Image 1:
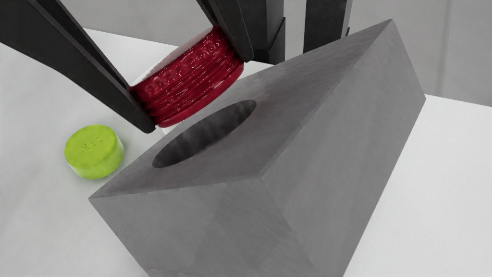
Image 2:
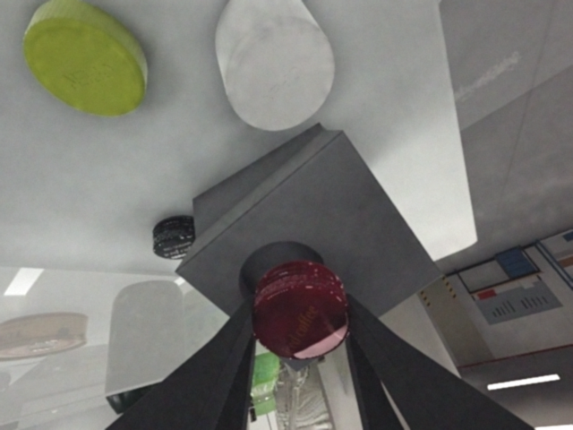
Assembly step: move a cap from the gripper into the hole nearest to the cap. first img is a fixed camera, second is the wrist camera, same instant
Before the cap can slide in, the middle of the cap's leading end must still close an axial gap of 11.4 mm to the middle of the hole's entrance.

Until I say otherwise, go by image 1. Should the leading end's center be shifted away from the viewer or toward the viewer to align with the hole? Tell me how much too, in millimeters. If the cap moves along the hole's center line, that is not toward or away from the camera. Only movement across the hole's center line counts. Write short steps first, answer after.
Image 1: leading end at [201, 95], hole at [203, 131]
Image 2: leading end at [299, 295], hole at [284, 281]
Let g be the gap along the axis, d the offset away from image 1's camera, and s the offset to the right in image 1
s ≈ 6.0 mm
In image 1 it looks 11.2 mm out along the axis: 0.98 g + 0.22 d = 11.2
In image 2 it looks 6.4 mm out along the axis: 0.57 g - 0.82 d + 0.06 s = 6.4
Solving: g = 11.3 mm, d = 0.5 mm
Answer: 0.5 mm toward

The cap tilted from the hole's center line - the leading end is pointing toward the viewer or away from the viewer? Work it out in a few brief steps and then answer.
If it were straight, the cap would be seen about 82° from end-on
It's seen about 79° from end-on
Its tail end leans 82 - 79 = 3° toward the viewer, so its leading end points away from the viewer
Answer: Away

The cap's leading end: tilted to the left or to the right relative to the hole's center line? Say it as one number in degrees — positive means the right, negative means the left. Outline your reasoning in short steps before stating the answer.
Leading end at [201, 95]
10 mm back along its center line: [184, 72]
If it were straight, that would be at [186, 71]
The difference has a component of 2.4 px to the left
At about 2.89 px/mm, that's 2.4 / 2.89 = 0.8 mm
Its tail end leans asin(0.8 / 10) = 5° that way, so its leading end points to the right
Answer: 5
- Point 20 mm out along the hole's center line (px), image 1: [173, 83]
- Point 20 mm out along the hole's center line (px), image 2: [287, 310]
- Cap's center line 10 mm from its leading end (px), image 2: [300, 312]
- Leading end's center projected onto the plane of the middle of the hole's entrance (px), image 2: [296, 279]
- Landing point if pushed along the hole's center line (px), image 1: [217, 122]
